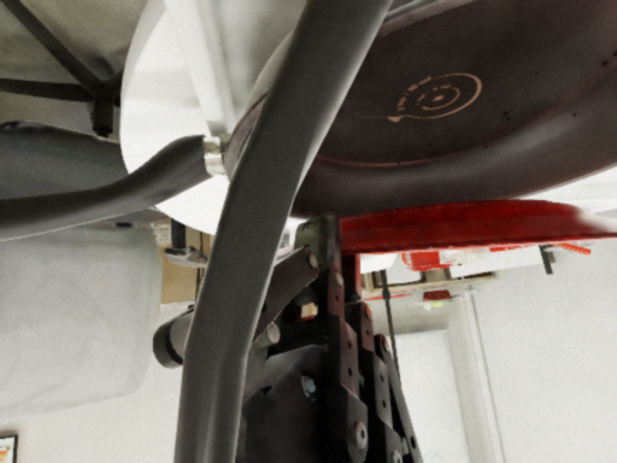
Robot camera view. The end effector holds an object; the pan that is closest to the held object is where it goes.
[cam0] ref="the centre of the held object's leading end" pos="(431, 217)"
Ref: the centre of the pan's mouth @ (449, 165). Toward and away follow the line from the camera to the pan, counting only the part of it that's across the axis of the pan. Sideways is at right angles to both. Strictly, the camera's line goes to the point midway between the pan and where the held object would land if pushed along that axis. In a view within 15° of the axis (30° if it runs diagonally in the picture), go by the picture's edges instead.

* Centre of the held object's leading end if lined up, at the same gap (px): (457, 208)
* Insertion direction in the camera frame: [-0.10, -0.97, 0.23]
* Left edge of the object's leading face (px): (333, 226)
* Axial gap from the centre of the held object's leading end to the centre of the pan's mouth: 0.032 m
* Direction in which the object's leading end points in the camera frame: [-0.06, -1.00, 0.08]

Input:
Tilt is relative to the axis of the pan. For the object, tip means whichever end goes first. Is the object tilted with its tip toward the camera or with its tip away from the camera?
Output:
It's tilted 7.3° with its tip toward the camera.

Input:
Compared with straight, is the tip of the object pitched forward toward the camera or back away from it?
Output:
The tip is pitched forward toward the camera.

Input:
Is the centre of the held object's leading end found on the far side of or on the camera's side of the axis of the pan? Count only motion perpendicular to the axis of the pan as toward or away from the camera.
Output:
Far side

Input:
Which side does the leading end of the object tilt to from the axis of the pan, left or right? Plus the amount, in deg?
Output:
5.1° right

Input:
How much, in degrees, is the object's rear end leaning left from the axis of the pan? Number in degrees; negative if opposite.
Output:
5.1
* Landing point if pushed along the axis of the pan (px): (424, 176)
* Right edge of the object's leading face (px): (552, 205)
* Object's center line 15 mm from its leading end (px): (433, 237)
